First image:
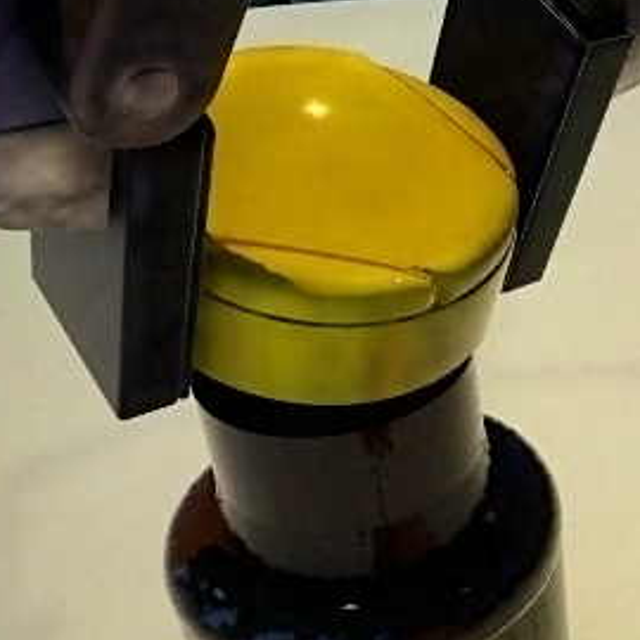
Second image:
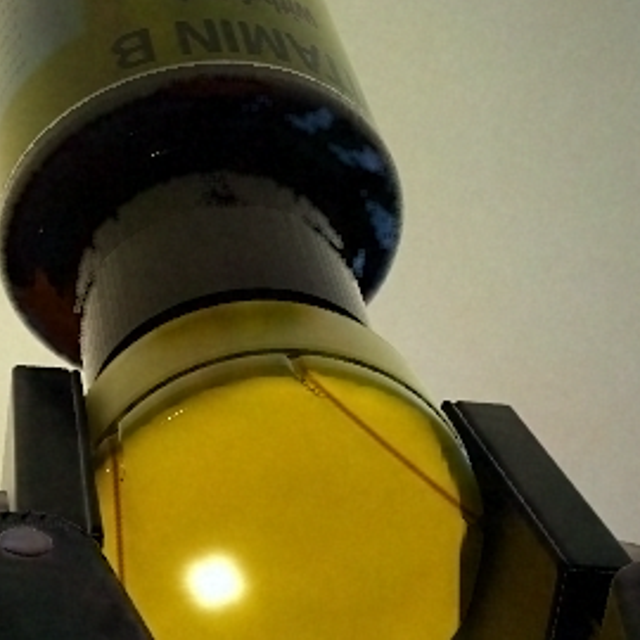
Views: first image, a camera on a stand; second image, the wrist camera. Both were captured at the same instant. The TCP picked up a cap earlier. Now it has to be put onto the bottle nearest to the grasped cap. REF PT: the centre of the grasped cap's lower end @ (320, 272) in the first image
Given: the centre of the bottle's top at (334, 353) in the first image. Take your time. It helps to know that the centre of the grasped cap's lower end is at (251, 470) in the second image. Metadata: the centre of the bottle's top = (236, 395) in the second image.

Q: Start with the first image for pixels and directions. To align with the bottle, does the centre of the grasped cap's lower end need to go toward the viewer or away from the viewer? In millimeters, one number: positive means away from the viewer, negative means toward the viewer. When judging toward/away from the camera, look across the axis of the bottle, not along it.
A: -0.4
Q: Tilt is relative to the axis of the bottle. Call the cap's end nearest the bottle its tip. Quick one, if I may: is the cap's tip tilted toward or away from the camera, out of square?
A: Away
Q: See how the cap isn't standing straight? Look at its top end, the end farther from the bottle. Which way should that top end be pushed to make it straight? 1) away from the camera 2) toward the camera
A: 1
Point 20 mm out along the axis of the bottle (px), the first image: (304, 196)
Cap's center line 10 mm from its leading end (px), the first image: (326, 201)
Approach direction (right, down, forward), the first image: [0.03, 0.82, 0.57]
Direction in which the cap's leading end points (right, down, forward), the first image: [-0.23, 0.68, 0.70]
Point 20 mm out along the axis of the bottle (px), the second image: (272, 542)
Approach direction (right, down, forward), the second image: [-0.03, -0.65, 0.76]
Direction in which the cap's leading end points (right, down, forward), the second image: [0.02, -0.37, 0.93]
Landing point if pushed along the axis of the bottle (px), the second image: (233, 397)
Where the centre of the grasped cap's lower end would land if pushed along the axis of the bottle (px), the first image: (334, 351)
